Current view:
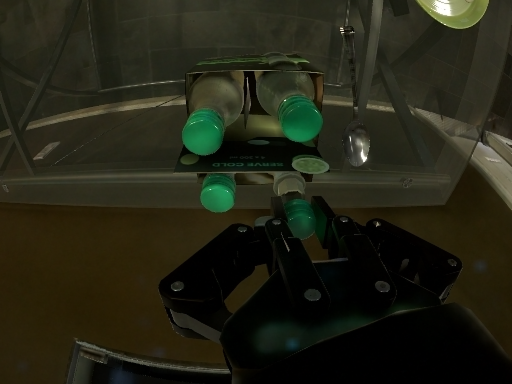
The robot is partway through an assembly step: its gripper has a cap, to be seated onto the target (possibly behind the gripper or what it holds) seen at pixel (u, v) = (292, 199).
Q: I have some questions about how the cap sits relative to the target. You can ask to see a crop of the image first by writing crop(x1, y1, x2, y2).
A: crop(240, 170, 340, 270)
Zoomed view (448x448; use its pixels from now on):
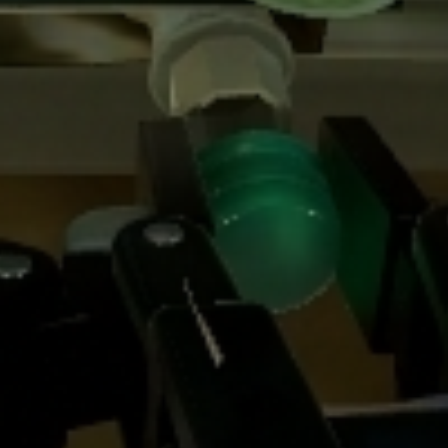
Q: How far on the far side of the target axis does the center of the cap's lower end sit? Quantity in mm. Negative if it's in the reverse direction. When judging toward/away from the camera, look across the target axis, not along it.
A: 4.4
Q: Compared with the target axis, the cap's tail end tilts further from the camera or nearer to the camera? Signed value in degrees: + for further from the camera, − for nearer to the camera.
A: -3.4
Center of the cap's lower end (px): (248, 189)
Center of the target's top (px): (234, 133)
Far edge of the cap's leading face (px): (259, 242)
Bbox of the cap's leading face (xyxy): [170, 128, 324, 244]
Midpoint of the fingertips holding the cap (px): (250, 171)
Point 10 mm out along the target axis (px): (243, 175)
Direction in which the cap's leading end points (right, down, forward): [-0.03, -0.60, 0.80]
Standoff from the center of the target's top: 9.0 mm
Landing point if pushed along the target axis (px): (240, 151)
